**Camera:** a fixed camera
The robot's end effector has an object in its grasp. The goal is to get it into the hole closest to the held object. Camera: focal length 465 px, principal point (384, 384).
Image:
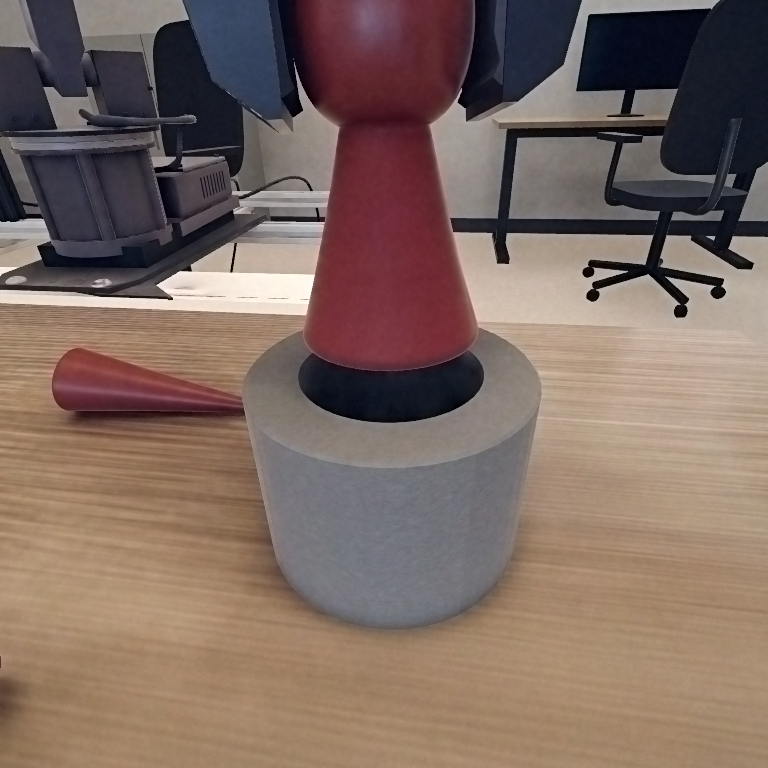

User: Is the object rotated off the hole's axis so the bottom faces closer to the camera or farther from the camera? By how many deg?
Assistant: 3.7° closer

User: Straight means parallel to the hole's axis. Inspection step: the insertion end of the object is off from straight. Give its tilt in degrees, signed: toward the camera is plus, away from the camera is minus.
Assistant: 3.7°

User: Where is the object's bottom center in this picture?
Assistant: (390, 337)

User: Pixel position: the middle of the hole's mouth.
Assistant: (390, 368)

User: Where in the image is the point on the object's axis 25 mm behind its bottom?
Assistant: (387, 222)

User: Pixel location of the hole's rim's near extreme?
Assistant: (391, 422)

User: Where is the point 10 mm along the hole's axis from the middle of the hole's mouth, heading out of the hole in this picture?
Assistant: (390, 330)

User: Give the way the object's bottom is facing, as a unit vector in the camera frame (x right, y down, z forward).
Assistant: [0.03, 0.89, 0.46]

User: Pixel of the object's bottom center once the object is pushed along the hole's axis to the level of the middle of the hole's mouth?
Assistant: (390, 369)

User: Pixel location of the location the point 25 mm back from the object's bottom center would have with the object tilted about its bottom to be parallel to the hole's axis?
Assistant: (388, 223)

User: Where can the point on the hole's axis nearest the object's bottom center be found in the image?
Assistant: (390, 337)

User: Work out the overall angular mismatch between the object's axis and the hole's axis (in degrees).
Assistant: 3.7
